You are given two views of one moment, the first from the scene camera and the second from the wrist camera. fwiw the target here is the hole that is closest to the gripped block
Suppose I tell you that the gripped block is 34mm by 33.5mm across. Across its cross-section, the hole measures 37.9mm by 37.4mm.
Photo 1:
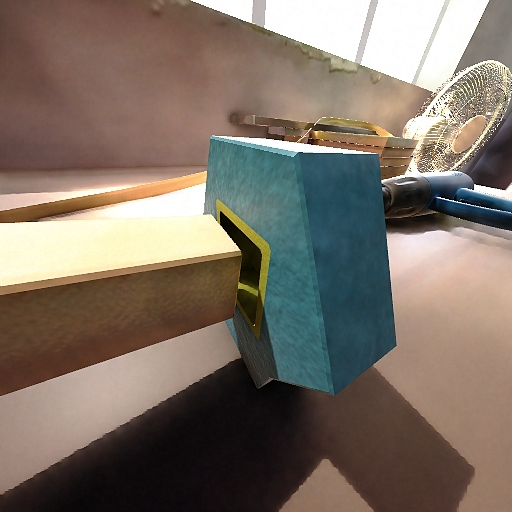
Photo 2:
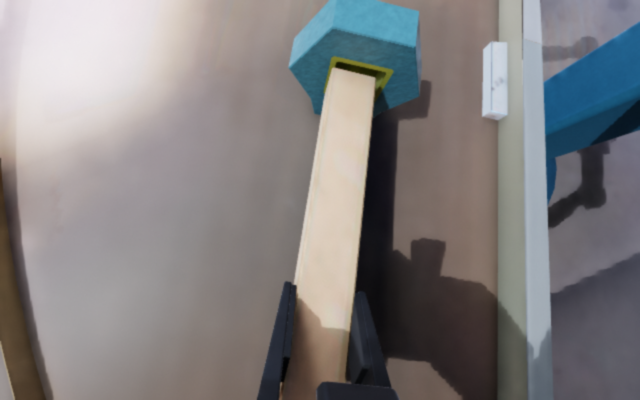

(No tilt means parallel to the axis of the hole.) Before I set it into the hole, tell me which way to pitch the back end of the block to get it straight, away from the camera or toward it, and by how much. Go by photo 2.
Away from the camera by 5°
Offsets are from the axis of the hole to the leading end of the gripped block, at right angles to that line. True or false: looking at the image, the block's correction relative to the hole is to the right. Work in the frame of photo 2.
True
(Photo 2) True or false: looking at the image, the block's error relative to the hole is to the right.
False
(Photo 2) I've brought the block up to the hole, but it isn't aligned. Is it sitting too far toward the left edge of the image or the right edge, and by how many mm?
The left edge, 5 mm
